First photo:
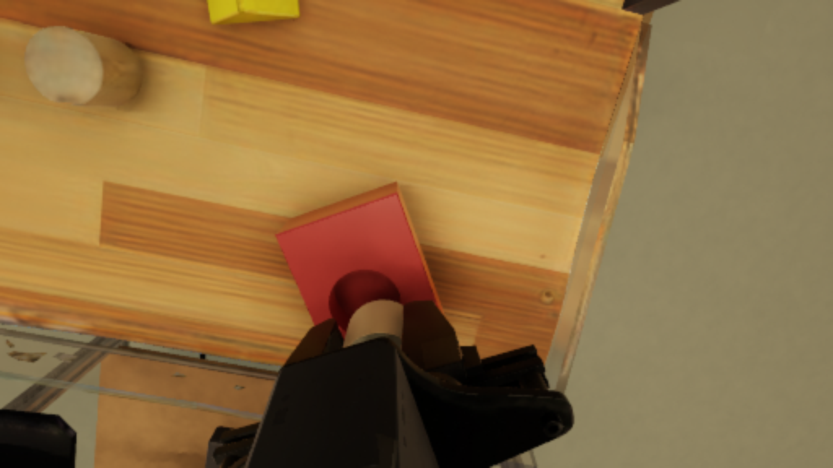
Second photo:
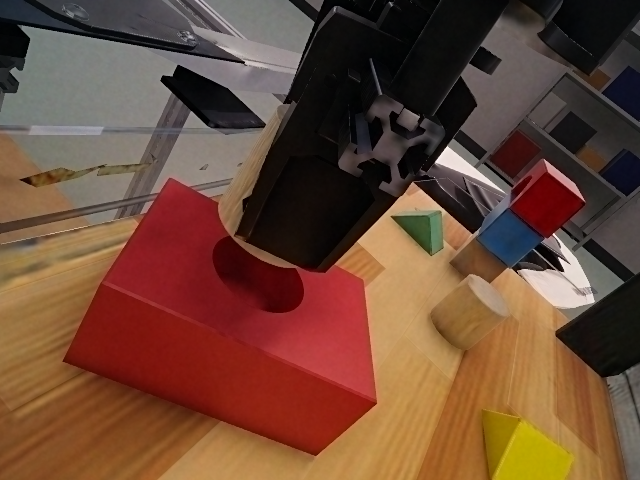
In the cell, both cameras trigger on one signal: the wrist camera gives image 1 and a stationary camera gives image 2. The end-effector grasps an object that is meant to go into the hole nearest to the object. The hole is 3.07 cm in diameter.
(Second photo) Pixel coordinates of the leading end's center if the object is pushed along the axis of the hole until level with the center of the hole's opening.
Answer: (235, 273)

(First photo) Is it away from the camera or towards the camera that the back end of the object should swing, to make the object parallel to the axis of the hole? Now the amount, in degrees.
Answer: 0.4 deg away

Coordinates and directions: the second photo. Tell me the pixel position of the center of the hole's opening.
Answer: (260, 271)

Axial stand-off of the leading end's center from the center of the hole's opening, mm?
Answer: 18.0 mm

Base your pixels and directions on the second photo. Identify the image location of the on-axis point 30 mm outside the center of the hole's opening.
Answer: (314, 197)

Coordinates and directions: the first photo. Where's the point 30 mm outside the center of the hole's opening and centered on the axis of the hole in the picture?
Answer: (360, 335)

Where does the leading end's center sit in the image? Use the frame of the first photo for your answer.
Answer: (383, 332)

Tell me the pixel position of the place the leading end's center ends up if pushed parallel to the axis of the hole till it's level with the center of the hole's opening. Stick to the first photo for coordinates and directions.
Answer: (384, 313)

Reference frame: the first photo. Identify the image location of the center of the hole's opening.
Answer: (365, 303)

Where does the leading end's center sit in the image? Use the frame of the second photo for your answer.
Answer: (266, 229)

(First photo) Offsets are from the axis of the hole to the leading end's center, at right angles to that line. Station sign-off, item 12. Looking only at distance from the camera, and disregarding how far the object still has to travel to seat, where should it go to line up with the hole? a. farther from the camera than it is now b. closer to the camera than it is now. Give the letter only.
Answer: b

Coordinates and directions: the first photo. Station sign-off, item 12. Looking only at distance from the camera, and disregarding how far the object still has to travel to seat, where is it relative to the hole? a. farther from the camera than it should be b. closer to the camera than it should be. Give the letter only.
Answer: a

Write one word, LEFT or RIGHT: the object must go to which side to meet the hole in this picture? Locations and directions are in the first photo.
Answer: LEFT
